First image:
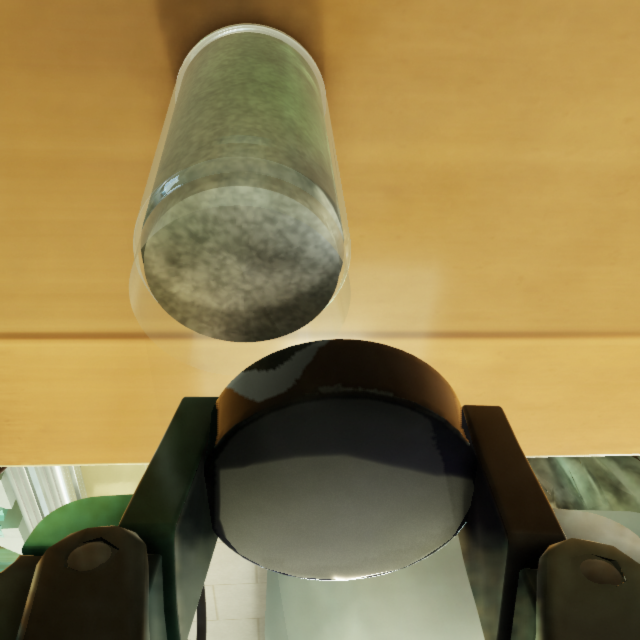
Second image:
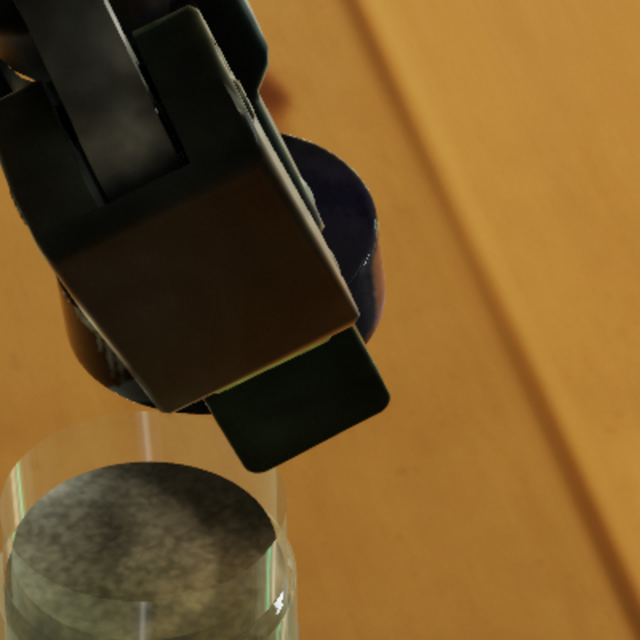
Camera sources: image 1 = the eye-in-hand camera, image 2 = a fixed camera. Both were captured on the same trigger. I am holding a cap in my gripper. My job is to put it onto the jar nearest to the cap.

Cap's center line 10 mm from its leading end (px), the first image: (339, 485)
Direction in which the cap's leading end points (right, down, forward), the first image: [-0.03, -0.57, 0.82]
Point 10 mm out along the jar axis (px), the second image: (142, 494)
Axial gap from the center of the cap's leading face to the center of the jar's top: 27.6 mm
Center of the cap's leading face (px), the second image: (225, 302)
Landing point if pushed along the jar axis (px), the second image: (228, 453)

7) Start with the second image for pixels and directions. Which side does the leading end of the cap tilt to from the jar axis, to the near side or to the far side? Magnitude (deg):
Far side, 3.6°
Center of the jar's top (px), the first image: (243, 272)
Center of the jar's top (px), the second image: (144, 548)
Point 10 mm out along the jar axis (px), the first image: (241, 306)
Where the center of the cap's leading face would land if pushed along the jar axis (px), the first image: (325, 333)

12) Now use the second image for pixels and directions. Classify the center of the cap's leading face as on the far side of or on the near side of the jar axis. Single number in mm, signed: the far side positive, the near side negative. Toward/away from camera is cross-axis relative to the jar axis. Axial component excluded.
19.5

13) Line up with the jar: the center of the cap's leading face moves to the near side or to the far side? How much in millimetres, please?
Near side, 19.5 mm
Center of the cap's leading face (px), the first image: (336, 440)

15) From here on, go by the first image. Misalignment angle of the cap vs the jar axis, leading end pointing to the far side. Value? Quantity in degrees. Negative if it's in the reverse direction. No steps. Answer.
6.8
